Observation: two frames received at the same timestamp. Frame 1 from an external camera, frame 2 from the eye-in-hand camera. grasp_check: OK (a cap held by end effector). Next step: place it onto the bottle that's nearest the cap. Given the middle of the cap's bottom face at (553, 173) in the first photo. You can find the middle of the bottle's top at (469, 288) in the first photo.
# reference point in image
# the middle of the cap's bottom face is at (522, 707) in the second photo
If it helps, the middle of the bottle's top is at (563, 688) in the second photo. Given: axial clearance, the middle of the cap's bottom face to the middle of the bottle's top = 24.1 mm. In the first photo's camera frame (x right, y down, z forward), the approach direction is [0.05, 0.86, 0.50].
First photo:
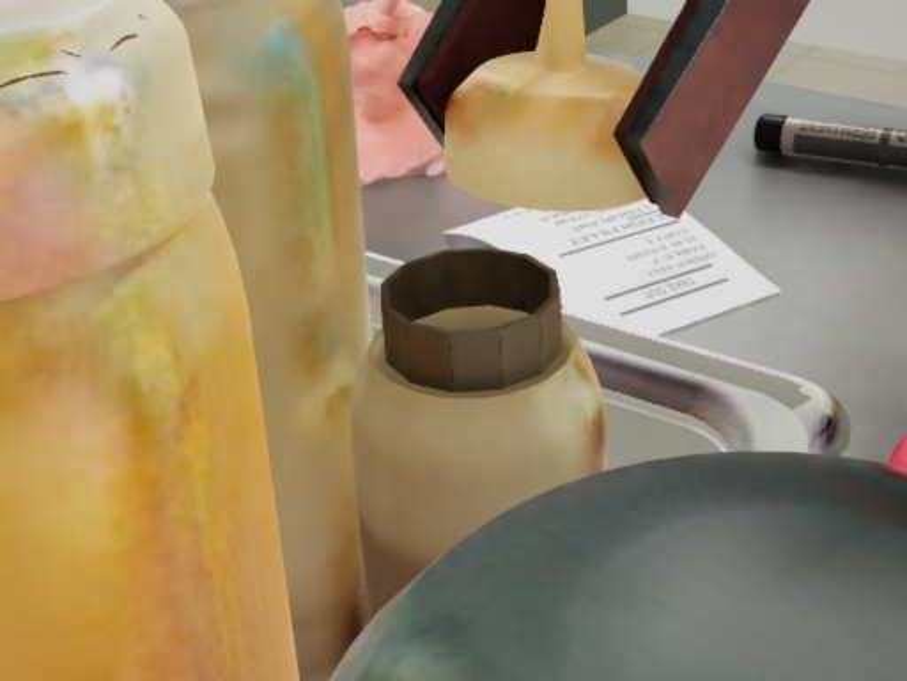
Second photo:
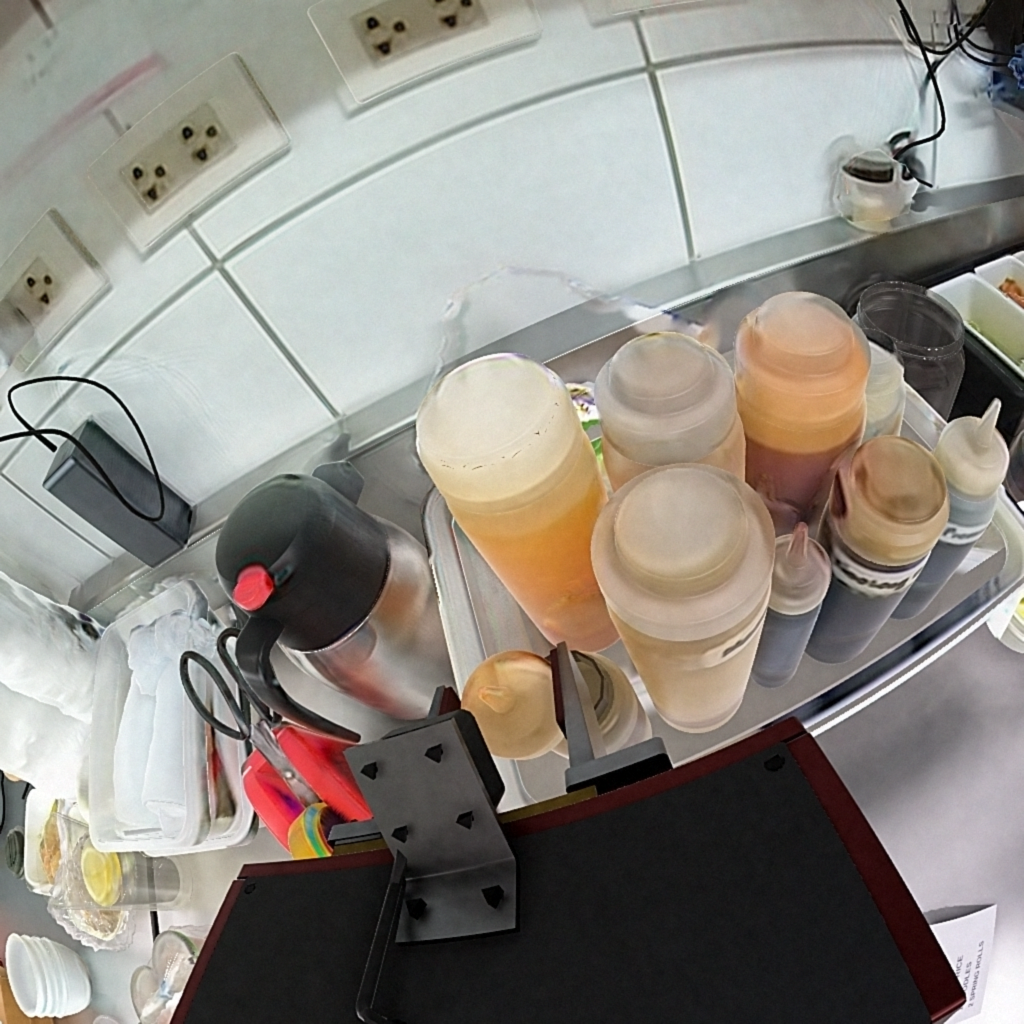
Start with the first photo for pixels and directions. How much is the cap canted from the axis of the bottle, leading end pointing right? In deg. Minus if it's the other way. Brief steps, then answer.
Leading end at (553, 173)
30 mm back along its center line: (563, 18)
If it were straight, that would be at (550, 21)
The difference has a component of 13.3 px right
At about 5.5 px/mm, that's 13.3 / 5.5 = 2.4 mm
Its tail end leans asin(2.4 / 30) = 5° that way, so its leading end points left
=> -5
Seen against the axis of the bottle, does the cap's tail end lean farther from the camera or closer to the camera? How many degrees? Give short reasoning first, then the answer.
Leading end at (553, 173)
30 mm back along its center line: (563, 18)
If it were straight, that would be at (550, 21)
The difference has a component of 3.4 px farther from the camera
At about 1.78 px/mm, that's 3.4 / 1.78 = 1.9 mm
Its tail end leans asin(1.9 / 30) = 4° that way, so its leading end points closer to the camera
=> 4° farther
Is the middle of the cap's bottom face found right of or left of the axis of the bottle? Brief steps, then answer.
Leading end at (553, 173), bottle at (469, 288)
Gap along the axis ≈ 24.1 mm
Pushed straight on, it lands at (556, 284)
Its miss has a component of 86.9 px right
Scale that way ≈ 5.02 px/mm
Offset = 86.9 / 5.02 = 17.3 mm
=> Right
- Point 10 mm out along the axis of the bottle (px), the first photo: (467, 243)
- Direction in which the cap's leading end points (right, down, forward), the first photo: [-0.03, 0.89, 0.45]
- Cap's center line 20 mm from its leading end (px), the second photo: (504, 700)
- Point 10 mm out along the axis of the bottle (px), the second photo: (557, 682)
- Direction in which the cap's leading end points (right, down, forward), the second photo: [0.34, 0.46, 0.82]
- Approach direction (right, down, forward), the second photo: [0.34, 0.55, 0.77]
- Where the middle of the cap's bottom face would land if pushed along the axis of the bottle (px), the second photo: (540, 719)
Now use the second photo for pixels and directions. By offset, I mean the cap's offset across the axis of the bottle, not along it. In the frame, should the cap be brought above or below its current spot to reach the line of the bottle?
Above
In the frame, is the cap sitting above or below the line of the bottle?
Below
